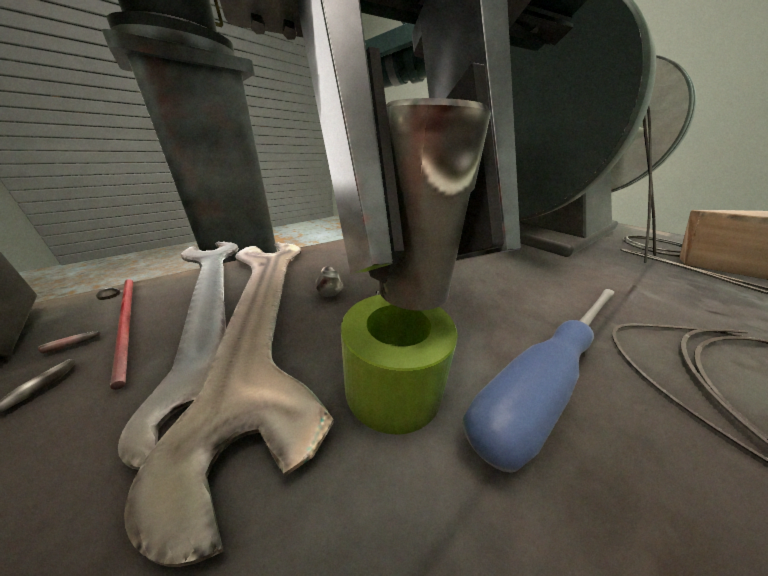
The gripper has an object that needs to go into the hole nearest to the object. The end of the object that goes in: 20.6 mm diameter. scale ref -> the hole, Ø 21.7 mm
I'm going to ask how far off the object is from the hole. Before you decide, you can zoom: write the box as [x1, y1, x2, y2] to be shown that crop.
[240, 70, 650, 480]
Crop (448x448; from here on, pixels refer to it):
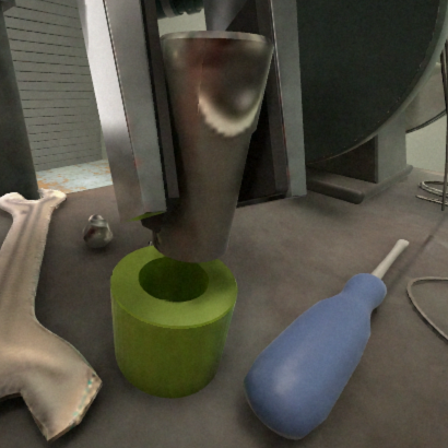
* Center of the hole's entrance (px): (173, 276)
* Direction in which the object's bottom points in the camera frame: [-0.04, 0.85, 0.52]

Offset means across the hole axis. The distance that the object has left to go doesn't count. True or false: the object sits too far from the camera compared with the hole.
False

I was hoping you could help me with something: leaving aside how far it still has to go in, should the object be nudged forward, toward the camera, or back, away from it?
back
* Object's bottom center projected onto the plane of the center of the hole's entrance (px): (184, 281)
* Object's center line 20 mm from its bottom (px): (198, 167)
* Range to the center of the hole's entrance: 8.2 cm
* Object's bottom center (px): (189, 240)
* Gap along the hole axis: 14.5 mm

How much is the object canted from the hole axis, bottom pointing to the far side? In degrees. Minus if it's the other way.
0.6
